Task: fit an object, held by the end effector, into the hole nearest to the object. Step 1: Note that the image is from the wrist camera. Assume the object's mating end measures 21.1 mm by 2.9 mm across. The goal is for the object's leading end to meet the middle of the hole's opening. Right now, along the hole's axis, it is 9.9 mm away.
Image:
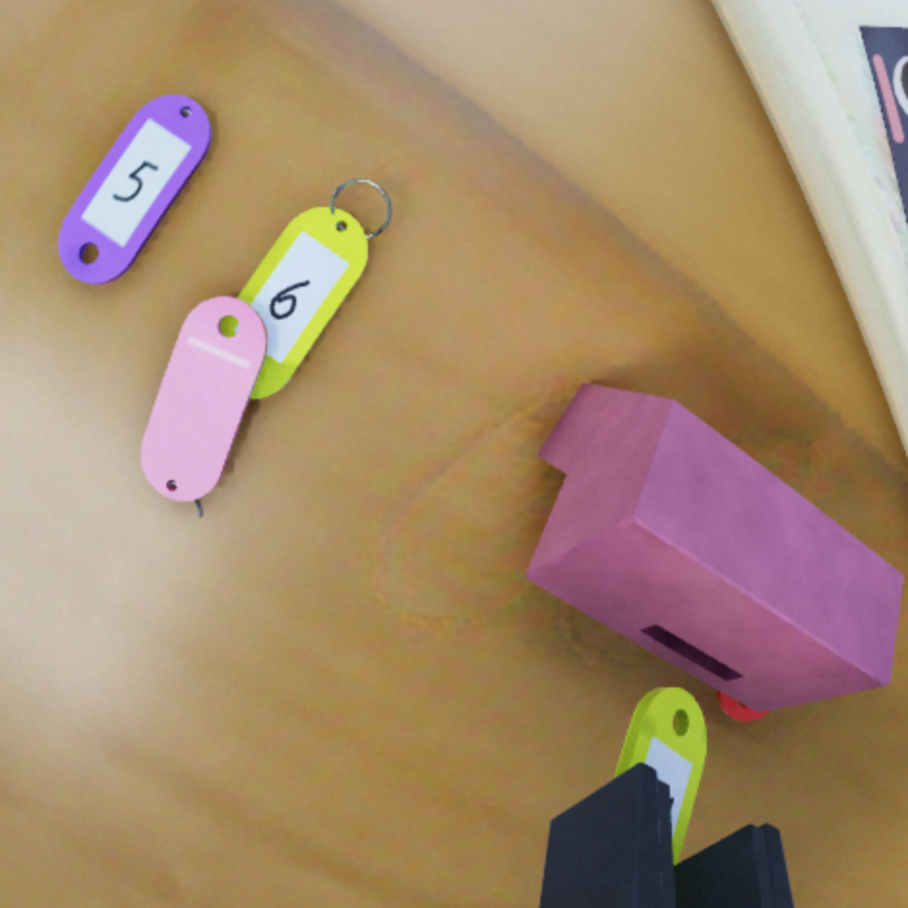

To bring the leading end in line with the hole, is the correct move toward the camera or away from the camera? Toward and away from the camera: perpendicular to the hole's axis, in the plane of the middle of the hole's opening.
away
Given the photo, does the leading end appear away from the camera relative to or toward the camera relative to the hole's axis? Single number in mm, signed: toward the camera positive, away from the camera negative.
2.9
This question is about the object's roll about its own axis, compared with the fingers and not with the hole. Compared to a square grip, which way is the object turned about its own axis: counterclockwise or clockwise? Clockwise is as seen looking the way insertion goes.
clockwise
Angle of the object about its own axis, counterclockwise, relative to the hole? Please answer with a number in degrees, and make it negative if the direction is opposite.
-17
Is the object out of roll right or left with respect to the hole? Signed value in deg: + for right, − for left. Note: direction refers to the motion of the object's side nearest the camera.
17
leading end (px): (682, 693)
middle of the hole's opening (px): (693, 654)
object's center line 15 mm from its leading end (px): (663, 763)
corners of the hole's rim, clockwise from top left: (638, 630), (656, 624), (745, 676), (726, 681)
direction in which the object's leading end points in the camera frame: [0.27, -0.78, 0.57]
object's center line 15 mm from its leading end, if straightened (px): (662, 763)
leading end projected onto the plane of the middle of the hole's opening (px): (695, 648)
